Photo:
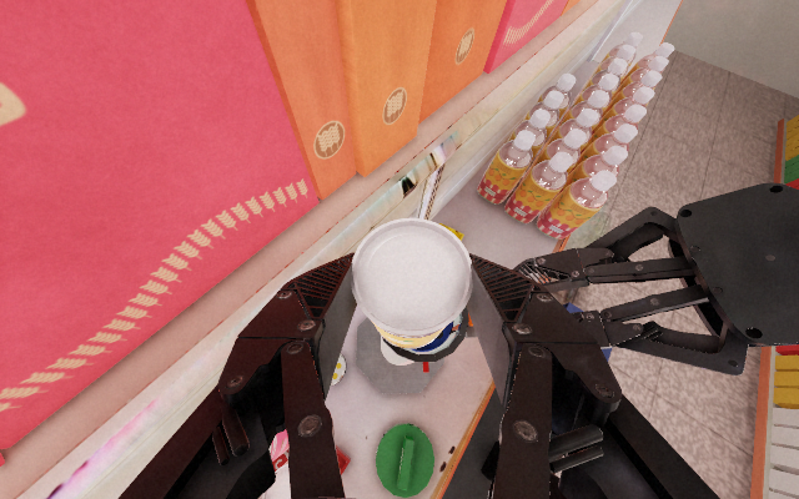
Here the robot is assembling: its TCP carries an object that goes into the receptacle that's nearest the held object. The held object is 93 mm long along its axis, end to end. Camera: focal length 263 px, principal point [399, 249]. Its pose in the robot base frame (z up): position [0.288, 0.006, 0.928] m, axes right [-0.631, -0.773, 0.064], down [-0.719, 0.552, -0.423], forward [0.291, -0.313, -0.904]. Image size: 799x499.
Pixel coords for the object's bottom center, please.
[409, 309]
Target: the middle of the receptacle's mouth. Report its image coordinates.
[422, 311]
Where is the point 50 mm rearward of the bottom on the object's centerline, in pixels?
[410, 293]
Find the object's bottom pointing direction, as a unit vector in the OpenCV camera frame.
[0.02, 0.41, 0.91]
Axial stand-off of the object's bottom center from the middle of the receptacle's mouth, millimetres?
Can't tell exactly from nearly end-on: probably 0 to 23 mm. A look from the side would settle it.
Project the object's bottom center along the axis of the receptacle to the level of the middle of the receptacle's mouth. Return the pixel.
[408, 310]
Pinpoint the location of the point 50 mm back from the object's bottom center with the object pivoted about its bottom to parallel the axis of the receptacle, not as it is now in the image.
[416, 292]
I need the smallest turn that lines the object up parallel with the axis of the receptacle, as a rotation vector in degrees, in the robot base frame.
[4, -3, 0]
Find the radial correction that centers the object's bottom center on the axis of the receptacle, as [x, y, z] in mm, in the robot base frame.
[-8.0, -8.5, 0.0]
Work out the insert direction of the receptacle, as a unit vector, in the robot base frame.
[0.00, 0.00, -1.00]
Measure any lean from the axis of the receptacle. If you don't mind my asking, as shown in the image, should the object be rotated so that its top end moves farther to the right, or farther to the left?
Its top end should move 4.9° farther to the right.
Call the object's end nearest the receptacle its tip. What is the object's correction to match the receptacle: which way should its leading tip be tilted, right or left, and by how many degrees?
Left, 4.9 degrees
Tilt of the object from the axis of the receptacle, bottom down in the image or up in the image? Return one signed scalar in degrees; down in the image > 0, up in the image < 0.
-0.6
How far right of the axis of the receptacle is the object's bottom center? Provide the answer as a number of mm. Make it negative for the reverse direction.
-11.6
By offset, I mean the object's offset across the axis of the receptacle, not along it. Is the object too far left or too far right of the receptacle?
left
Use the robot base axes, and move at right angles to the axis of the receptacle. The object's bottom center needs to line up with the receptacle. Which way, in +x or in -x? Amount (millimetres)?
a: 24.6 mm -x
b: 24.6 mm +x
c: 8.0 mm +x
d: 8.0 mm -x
d
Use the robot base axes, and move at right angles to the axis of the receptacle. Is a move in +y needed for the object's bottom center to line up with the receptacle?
No
